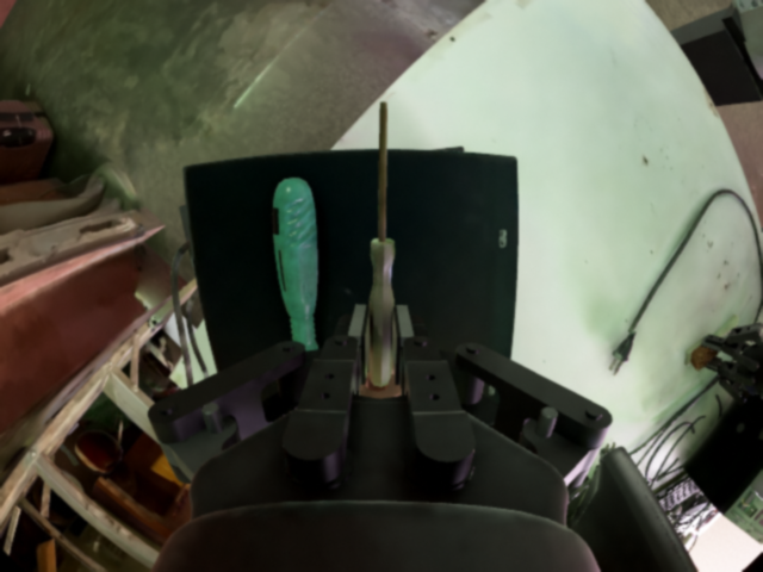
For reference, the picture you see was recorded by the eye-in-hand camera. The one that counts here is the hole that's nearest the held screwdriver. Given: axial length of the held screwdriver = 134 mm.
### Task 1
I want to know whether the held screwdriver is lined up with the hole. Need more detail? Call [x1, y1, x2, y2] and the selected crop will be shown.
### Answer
[300, 300, 420, 420]
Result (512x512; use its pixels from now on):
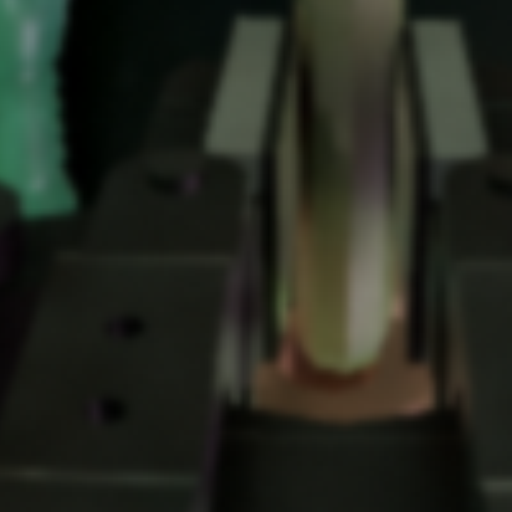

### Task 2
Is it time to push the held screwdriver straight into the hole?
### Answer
Not yet. Tilt the held screwdriver's back end 8° away from the viewer, pivoting on its leading end. Move the held screwdriver 1.6 mm to the left. Then guide it straight in.

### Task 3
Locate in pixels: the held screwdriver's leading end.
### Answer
x=342, y=344

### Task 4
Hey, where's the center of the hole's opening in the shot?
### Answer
x=329, y=361

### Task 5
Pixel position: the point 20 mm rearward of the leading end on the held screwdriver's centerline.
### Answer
x=343, y=213

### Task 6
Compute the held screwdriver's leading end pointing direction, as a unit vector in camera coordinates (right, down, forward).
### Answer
[-0.01, 0.91, 0.41]

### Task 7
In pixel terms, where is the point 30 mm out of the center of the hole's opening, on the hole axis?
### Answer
x=328, y=144

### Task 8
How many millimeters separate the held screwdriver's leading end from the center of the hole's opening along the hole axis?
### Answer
2.9 mm

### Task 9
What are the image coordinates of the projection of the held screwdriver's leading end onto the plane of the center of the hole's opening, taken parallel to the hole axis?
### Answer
x=342, y=363

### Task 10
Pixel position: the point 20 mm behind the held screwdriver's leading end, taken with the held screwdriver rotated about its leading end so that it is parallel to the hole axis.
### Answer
x=342, y=200

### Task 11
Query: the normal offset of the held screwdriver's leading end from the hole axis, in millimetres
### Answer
1.7
